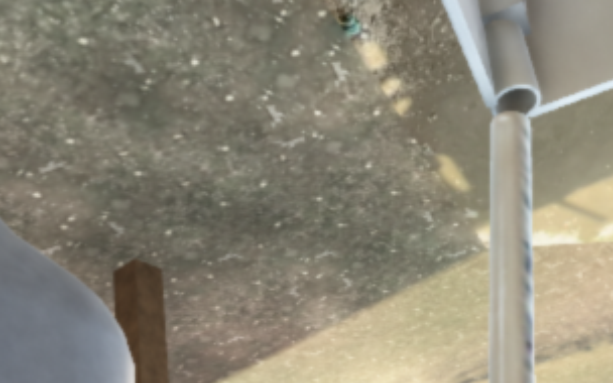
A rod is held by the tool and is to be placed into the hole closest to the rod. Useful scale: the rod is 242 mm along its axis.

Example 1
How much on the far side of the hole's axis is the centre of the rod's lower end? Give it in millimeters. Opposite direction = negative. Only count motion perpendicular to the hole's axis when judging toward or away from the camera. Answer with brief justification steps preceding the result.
Leading end at (510, 124), hole at (515, 104)
Gap along the axis ≈ 3.4 mm
Pushed straight in, it lands at (508, 116)
Its miss has a component of 9.8 px further from the camera
Scale that way ≈ 1.88 px/mm
Offset = 9.8 / 1.88 = 5.2 mm
Answer: +5.2
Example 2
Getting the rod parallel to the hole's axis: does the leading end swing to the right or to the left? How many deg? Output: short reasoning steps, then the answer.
Leading end at (510, 124)
50 mm back along its center line: (511, 245)
If it were straight, that would be at (542, 242)
The difference has a component of 31.1 px to the left
At about 3.02 px/mm, that's 31.1 / 3.02 = 10.3 mm
Its back end leans asin(10.3 / 50) = 12° that way, so its leading end points to the right
Answer: left, 12°
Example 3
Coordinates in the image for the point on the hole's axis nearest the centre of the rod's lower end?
(517, 111)
